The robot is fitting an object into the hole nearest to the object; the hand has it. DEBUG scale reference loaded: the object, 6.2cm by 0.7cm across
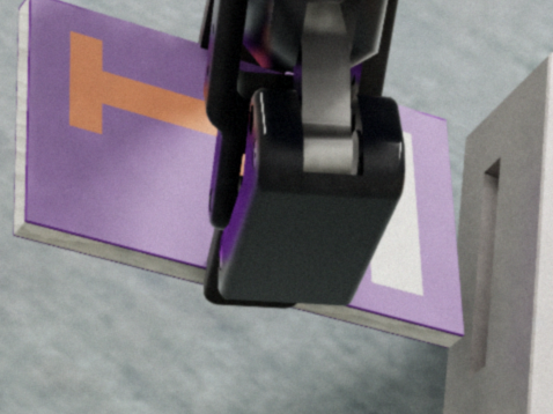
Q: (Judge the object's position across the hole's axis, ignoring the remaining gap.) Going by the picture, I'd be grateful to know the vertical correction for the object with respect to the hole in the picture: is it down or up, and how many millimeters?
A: Down, 4.3 mm
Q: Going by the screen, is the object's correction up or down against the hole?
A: The correction is down on the screen.
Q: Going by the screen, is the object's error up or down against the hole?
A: The error is up on the screen.
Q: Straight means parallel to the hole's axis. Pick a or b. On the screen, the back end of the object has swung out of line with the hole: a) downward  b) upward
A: a
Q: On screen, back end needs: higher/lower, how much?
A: Higher, 5°
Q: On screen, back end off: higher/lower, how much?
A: Lower, 5°
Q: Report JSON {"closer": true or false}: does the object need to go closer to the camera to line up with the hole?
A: {"closer": false}
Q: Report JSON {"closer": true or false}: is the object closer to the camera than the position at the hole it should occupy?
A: {"closer": true}
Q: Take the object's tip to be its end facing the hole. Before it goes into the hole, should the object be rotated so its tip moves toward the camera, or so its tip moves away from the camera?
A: It should be rotated so its tip moves toward the camera.
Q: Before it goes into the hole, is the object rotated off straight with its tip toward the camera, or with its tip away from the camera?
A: It's rotated with its tip away from the camera.
